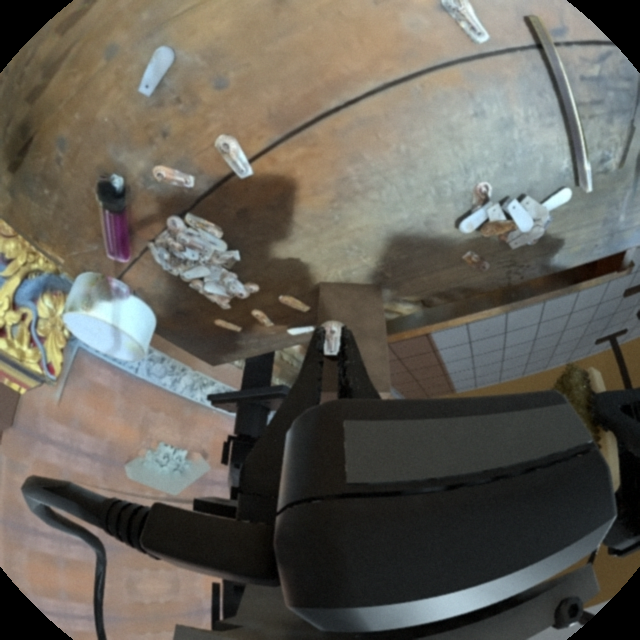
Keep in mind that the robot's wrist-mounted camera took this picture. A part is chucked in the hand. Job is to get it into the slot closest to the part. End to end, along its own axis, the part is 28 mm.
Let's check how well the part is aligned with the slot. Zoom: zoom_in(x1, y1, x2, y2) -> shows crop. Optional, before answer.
zoom_in(270, 320, 380, 430)
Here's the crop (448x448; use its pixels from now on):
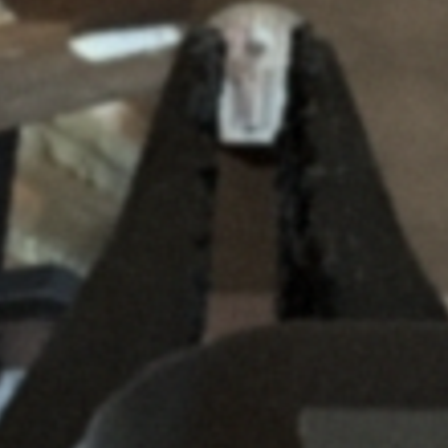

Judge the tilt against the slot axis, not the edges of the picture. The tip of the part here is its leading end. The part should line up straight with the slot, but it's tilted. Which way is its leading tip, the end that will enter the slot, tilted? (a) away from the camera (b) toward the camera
b

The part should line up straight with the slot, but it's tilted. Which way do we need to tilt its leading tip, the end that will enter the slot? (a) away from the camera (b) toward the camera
a

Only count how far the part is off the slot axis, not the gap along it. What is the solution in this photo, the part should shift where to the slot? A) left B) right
B

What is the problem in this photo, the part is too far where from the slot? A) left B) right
A

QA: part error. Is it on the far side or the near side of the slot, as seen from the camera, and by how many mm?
Near side, 9.4 mm

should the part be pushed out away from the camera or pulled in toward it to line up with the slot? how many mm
pushed out away from the camera, 9.4 mm

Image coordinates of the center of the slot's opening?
(261, 154)

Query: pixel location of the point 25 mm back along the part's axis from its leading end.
(256, 23)

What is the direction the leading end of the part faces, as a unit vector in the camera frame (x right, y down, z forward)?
[-0.01, 0.63, 0.78]

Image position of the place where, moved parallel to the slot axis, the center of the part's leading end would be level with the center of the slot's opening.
(239, 207)

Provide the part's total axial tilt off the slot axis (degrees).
7 degrees
